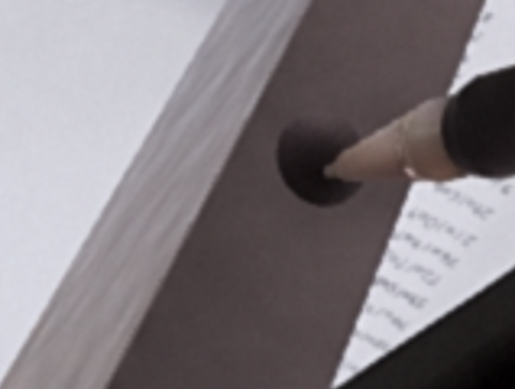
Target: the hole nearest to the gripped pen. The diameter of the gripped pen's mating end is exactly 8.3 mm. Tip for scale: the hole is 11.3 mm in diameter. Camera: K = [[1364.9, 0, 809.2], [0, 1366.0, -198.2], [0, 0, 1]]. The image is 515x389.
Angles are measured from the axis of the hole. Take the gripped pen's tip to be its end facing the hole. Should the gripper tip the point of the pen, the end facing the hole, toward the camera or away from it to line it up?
Away from it

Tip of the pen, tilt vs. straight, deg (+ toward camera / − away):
3.2°

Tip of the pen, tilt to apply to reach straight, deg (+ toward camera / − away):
-3.2°

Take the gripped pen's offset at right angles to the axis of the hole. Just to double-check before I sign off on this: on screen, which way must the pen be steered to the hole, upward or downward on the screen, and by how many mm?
Upward, 1 mm

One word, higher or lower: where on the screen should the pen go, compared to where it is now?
higher

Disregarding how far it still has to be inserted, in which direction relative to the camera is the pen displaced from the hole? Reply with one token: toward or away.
toward

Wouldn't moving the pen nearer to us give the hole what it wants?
No

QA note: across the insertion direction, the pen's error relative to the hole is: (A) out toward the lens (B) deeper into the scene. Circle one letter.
A

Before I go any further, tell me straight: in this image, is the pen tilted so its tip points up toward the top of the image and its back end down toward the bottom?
Yes

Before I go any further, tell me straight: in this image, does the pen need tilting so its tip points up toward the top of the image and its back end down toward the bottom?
No
